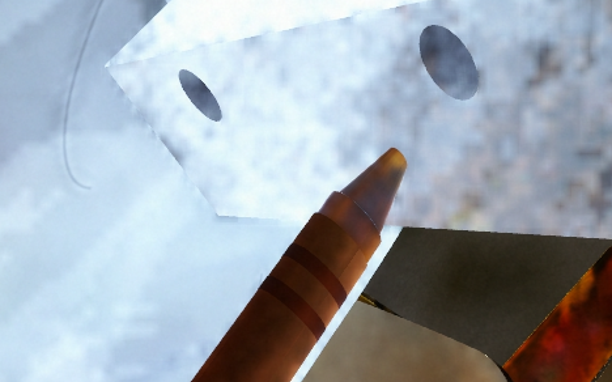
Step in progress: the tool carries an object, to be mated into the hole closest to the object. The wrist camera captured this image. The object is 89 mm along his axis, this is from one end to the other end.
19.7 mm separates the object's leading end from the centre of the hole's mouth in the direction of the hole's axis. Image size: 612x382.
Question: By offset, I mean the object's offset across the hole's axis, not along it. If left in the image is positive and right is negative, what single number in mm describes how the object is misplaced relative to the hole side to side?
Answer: -0.6 mm

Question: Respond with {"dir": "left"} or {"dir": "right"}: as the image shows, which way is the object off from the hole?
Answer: {"dir": "right"}

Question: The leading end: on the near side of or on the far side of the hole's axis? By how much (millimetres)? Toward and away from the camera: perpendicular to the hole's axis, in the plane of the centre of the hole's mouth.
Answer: far side, 0.1 mm

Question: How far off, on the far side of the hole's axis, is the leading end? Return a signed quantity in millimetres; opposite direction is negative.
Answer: 0.1

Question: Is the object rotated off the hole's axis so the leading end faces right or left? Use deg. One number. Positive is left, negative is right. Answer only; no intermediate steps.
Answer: -4.2

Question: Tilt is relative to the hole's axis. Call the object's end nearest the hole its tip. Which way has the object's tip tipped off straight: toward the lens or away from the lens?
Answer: Toward the lens, by 10.5°.

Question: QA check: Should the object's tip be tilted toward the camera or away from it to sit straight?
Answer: The tip should be tilted 10.5° away from the camera.
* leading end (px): (399, 156)
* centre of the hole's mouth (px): (448, 63)
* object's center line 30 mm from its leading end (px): (270, 342)
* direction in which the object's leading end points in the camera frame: [0.58, -0.73, 0.36]
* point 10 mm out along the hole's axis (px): (423, 107)
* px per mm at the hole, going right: 6.8
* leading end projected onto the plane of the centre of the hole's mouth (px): (452, 66)
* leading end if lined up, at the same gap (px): (396, 153)
